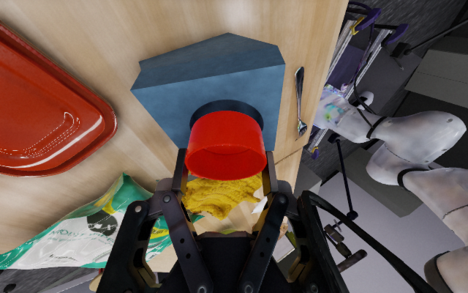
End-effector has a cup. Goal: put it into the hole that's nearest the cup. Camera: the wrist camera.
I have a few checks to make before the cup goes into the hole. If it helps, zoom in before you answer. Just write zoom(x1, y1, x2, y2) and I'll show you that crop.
zoom(170, 70, 290, 190)
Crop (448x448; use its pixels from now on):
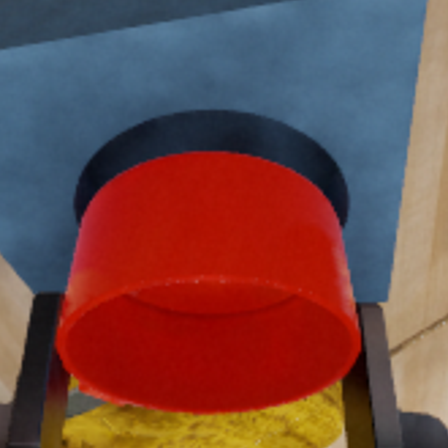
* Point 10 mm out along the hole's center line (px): (213, 250)
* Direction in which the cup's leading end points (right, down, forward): [-0.02, -0.84, 0.55]
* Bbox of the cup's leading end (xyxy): [82, 147, 338, 308]

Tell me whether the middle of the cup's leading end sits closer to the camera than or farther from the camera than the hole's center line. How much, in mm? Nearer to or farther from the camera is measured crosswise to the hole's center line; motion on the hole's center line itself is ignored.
Farther, 4.0 mm

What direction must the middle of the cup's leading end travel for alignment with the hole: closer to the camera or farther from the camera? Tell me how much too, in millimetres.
Closer, 4.0 mm
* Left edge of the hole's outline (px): (77, 223)
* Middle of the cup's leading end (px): (212, 243)
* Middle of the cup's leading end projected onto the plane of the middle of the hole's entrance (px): (211, 230)

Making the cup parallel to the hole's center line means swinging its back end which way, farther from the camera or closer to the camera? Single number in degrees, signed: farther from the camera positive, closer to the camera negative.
-1
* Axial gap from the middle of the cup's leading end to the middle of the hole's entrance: 4.4 mm
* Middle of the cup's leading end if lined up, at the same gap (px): (213, 233)
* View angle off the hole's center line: 49°
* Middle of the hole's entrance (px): (213, 221)
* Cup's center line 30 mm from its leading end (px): (211, 340)
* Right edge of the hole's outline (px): (347, 219)
